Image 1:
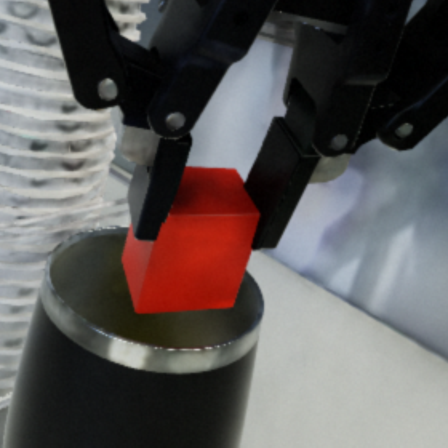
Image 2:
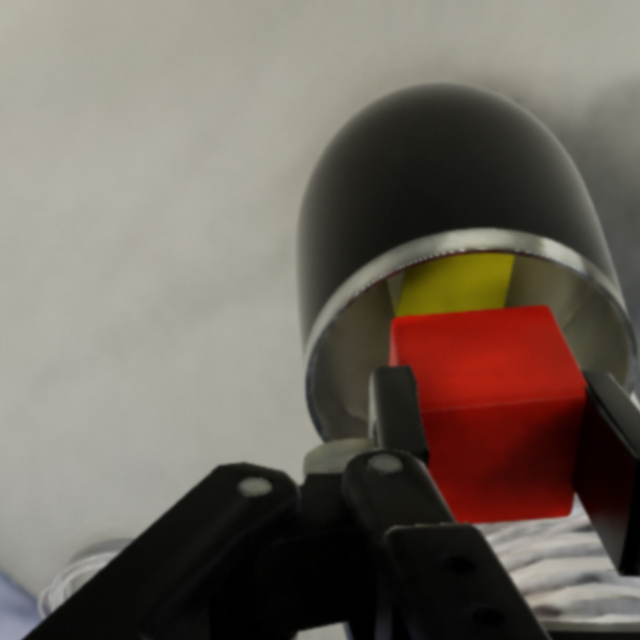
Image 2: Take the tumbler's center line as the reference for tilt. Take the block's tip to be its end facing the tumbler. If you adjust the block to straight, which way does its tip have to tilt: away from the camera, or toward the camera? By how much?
Toward the camera, 3 degrees
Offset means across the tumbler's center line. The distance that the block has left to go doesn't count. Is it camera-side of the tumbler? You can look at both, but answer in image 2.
Yes.
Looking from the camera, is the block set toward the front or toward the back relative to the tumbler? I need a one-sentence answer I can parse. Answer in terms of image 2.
It is set toward the front.
